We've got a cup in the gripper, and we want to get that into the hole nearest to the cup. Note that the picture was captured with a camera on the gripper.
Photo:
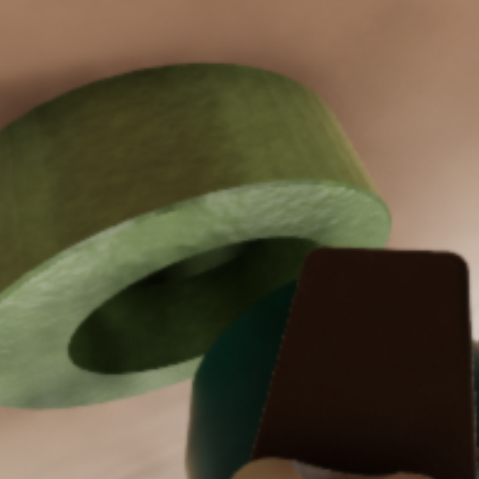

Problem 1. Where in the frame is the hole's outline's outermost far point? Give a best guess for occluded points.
(232, 344)

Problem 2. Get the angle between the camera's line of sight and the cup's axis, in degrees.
65.7°

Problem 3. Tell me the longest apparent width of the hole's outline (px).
279 px

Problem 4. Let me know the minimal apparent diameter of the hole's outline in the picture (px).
98 px

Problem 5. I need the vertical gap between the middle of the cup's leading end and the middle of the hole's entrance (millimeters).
15.5 mm

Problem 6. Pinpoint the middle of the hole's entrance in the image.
(214, 310)

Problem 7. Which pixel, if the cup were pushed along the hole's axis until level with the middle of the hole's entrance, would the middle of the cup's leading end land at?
(265, 279)

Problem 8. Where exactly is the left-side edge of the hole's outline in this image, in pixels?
(78, 367)

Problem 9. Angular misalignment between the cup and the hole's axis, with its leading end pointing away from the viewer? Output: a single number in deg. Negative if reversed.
10.2

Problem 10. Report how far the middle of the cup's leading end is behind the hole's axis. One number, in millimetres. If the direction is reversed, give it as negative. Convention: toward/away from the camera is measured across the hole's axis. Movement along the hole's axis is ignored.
-5.7

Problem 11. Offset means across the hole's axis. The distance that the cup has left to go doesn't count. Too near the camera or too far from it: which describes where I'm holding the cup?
Too near the camera.

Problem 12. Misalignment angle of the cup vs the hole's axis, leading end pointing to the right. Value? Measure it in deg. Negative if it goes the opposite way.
-9.6

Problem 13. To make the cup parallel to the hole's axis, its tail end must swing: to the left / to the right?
left

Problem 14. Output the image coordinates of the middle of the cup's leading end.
(289, 340)
